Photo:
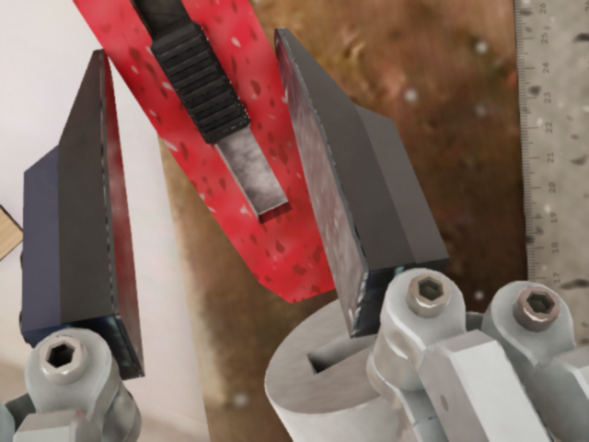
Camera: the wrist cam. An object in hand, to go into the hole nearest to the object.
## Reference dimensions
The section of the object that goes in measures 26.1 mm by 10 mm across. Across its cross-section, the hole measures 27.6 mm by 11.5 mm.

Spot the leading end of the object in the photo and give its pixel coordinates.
[325, 278]
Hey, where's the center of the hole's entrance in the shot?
[356, 340]
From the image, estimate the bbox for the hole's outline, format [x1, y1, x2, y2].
[306, 307, 409, 375]
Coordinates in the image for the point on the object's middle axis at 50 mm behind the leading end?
[242, 123]
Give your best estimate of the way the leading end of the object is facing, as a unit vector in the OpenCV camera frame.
[0.38, 0.70, 0.60]
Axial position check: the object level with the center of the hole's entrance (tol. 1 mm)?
No
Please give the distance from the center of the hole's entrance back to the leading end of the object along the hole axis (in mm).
20.0 mm
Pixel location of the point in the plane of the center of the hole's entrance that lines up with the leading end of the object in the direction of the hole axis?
[357, 340]
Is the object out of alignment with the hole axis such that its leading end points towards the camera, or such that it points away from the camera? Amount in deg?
Away, 18°
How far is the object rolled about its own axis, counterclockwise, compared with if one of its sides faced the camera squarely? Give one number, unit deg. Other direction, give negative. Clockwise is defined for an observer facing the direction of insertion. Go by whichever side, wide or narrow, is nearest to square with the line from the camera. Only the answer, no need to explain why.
-5
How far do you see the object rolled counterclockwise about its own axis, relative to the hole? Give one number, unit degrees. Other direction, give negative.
-5
